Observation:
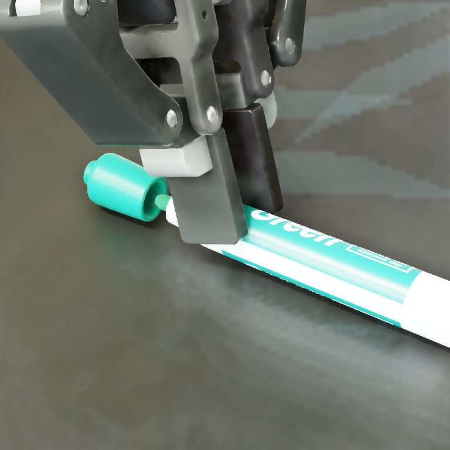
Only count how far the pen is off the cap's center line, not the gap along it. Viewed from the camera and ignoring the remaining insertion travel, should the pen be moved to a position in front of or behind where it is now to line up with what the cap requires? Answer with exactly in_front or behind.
behind
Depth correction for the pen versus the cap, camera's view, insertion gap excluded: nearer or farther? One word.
farther
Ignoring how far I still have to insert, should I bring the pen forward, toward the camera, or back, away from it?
I should bring it back.
